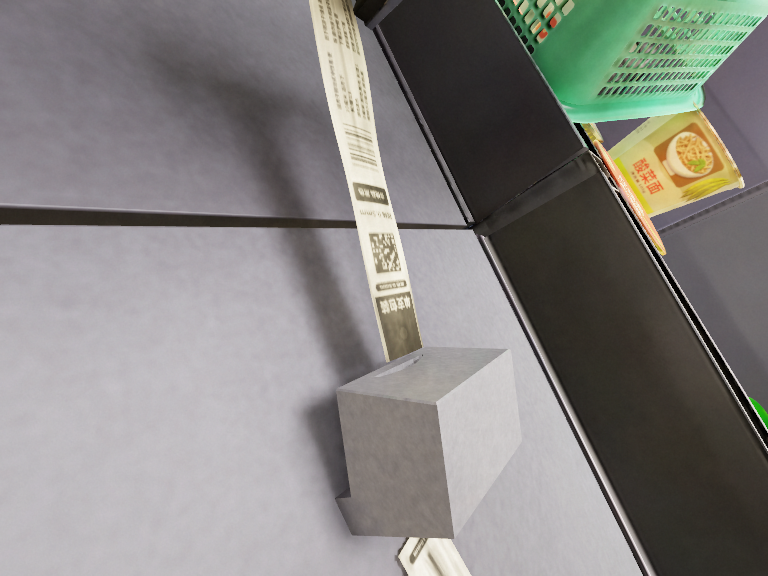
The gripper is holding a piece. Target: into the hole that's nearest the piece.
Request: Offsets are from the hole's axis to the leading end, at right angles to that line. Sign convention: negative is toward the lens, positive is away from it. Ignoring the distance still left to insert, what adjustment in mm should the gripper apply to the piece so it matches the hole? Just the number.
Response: -4
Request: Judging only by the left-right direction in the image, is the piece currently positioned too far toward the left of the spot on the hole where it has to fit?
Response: No
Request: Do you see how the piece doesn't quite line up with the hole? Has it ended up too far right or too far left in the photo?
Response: It's ended up too far right.
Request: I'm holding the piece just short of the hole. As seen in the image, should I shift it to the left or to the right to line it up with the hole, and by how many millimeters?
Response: To the left, 1 mm
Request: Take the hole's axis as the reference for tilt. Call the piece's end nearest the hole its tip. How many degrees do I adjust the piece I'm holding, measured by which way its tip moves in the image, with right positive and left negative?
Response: -4.2°
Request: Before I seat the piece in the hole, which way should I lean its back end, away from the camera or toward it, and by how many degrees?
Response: Toward the camera, by 4.5 degrees.
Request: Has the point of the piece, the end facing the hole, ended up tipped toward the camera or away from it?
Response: Toward the camera
